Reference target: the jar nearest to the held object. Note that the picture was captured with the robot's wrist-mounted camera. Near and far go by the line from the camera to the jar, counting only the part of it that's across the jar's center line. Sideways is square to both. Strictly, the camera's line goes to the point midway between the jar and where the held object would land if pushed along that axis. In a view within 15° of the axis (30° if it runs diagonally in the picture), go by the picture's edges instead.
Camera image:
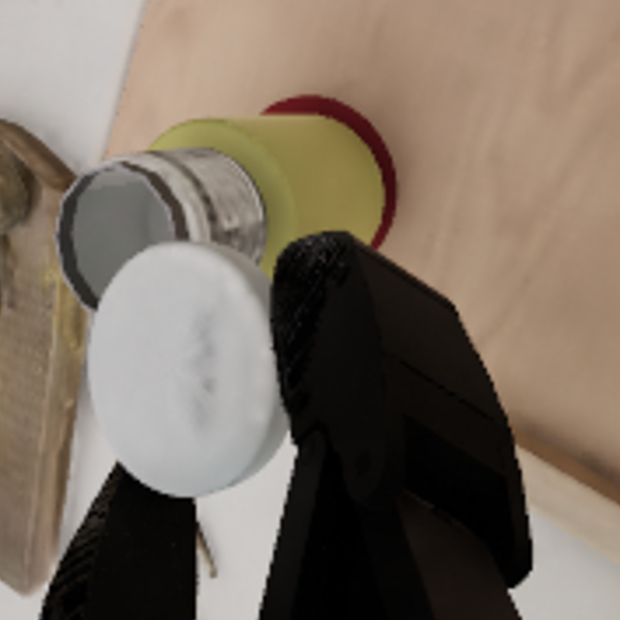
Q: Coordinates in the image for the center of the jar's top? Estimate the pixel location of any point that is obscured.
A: x=112, y=244

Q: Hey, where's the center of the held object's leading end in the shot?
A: x=198, y=360

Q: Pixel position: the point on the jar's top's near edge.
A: x=173, y=218

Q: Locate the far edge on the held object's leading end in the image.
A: x=115, y=384

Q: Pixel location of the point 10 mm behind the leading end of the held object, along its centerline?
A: x=173, y=363

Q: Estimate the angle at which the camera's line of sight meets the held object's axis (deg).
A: 38°

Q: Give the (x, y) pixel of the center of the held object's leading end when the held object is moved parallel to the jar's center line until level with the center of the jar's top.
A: x=252, y=330

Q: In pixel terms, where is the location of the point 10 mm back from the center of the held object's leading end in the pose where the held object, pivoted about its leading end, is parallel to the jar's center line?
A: x=175, y=372

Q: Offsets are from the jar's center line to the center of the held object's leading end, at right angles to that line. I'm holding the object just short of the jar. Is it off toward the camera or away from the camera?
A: It's off toward the camera.

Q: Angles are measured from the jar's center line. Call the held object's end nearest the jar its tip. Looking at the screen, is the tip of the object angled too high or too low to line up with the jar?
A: Too low

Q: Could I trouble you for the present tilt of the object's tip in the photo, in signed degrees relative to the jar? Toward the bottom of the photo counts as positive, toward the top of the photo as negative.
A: +13°
